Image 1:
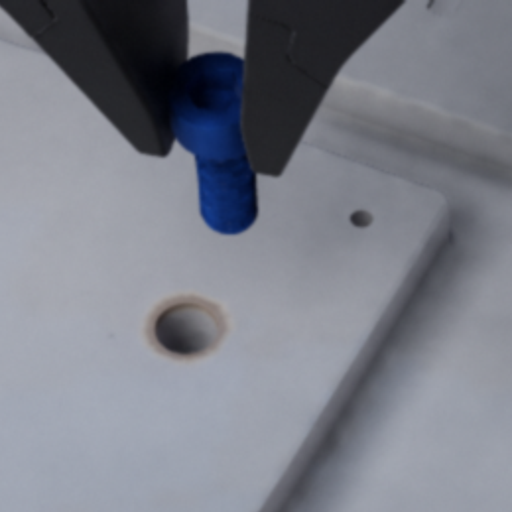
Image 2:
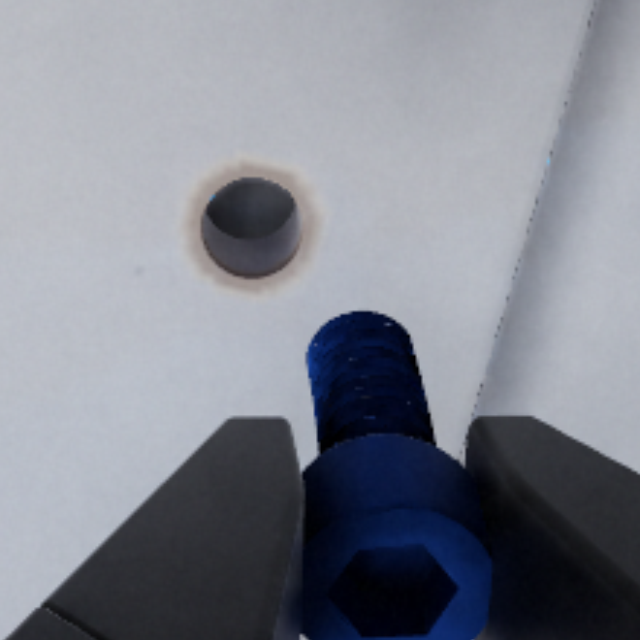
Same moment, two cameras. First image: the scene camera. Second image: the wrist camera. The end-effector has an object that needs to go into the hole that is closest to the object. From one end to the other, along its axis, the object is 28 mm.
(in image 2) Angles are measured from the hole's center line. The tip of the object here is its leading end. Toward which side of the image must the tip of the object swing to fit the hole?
Left
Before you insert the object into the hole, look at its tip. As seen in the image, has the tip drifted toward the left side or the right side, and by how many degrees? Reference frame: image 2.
The right side, 2.0 degrees
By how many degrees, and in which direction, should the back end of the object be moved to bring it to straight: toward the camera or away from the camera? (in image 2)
6.4°, toward the camera
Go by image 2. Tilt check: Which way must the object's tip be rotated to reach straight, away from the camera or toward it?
The tip must be rotated 6.4° away from the camera.
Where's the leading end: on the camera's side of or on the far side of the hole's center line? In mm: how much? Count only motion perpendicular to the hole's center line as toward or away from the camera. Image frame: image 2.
2 mm to the far side
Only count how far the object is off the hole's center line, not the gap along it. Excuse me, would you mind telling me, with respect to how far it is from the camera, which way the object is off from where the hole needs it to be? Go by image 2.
Too far from the camera
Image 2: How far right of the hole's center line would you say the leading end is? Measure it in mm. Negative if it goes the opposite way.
7
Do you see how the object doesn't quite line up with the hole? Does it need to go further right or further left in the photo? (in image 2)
It needs to go further left.
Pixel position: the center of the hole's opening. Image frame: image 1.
[186, 327]
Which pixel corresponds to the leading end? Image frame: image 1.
[229, 211]
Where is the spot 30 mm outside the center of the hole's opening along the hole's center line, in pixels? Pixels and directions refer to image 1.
[178, 188]
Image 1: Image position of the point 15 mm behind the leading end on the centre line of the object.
[221, 146]
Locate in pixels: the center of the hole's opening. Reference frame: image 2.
[251, 228]
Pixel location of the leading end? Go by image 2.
[360, 354]
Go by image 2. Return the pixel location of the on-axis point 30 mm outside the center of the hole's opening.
[264, 364]
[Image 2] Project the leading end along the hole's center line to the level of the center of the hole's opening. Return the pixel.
[332, 231]
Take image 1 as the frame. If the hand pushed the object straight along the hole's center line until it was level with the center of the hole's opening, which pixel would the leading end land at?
[233, 338]
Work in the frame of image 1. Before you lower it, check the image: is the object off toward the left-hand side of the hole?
No
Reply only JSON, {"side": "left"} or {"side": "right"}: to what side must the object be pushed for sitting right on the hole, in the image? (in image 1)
{"side": "left"}
